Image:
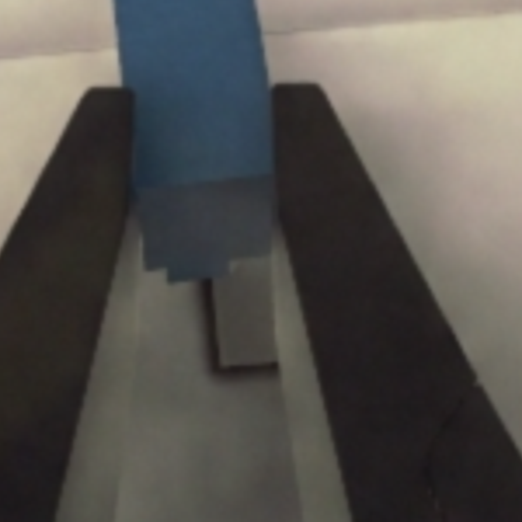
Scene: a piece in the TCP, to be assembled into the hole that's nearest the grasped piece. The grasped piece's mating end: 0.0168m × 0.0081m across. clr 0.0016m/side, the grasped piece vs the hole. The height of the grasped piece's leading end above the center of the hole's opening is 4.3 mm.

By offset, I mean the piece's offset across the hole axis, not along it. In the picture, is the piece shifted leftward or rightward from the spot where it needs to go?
It's shifted leftward.
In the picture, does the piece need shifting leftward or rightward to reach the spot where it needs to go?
It needs shifting rightward.
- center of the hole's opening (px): (269, 259)
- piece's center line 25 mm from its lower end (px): (193, 73)
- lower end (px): (197, 195)
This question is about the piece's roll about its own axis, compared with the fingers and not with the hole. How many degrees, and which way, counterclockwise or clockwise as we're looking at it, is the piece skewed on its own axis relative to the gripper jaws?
6.9 degrees counterclockwise
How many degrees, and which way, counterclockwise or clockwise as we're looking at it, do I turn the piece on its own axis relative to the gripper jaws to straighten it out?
6.9 degrees clockwise
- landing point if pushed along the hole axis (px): (199, 213)
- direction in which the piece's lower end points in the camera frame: [-0.01, 0.55, 0.83]
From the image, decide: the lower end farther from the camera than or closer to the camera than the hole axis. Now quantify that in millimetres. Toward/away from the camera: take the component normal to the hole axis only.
farther, 4.9 mm
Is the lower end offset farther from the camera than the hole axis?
yes
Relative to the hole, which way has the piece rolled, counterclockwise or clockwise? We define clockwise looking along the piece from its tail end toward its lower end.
counterclockwise
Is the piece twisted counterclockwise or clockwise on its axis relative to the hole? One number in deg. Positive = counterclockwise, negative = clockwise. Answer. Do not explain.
1.9
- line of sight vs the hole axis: 20.8°
